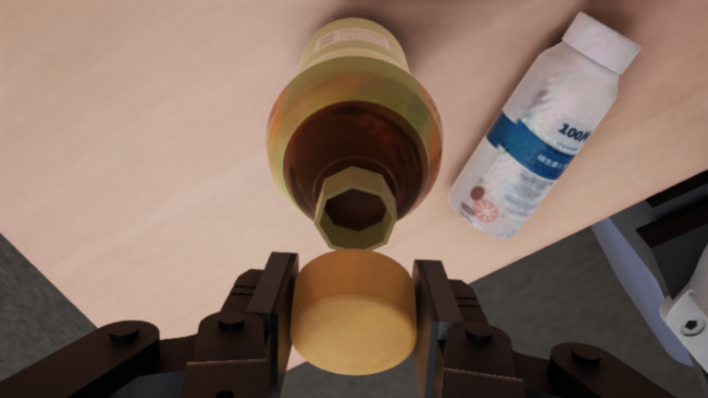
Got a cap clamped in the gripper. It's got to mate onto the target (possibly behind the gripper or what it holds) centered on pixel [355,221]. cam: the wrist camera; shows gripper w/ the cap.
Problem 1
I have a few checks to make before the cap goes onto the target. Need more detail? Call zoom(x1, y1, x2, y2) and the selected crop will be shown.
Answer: zoom(190, 80, 470, 360)
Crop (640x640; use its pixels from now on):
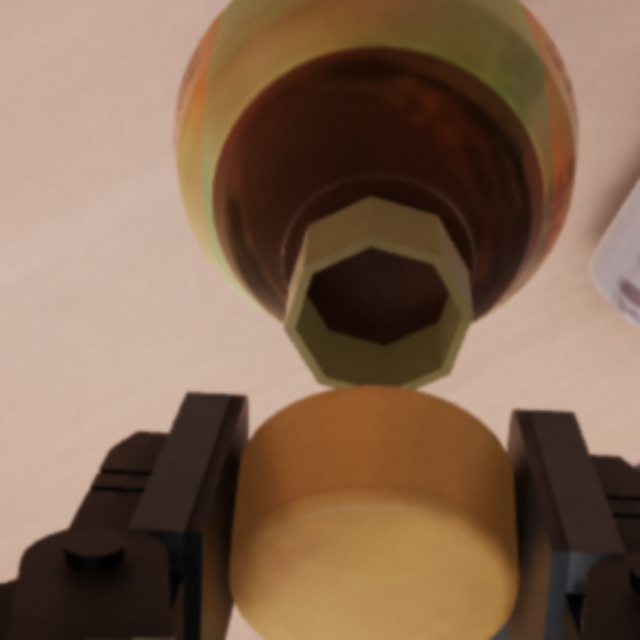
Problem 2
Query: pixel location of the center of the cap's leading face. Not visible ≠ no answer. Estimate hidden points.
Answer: (375, 476)
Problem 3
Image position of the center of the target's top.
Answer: (379, 321)
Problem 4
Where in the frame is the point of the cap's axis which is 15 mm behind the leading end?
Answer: (372, 586)
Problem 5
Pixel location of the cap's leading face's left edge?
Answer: (238, 474)
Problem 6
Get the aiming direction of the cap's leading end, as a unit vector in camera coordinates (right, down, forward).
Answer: [0.02, -0.64, 0.76]
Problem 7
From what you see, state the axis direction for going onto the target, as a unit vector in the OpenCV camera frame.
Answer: [0.00, -0.46, 0.89]
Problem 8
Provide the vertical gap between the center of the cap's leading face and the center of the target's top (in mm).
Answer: 35.3 mm
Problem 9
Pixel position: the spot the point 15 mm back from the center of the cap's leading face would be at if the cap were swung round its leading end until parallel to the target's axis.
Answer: (375, 563)
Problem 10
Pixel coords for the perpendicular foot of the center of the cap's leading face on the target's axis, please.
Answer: (378, 476)
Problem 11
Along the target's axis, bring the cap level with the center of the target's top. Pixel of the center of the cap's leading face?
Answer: (376, 322)
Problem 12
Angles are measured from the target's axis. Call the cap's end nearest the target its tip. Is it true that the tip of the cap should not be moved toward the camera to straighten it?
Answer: Yes
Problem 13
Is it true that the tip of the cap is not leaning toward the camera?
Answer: No
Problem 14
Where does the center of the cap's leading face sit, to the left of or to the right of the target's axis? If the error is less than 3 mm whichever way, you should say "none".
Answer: none
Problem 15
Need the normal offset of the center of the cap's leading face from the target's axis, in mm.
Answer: 0.3 mm
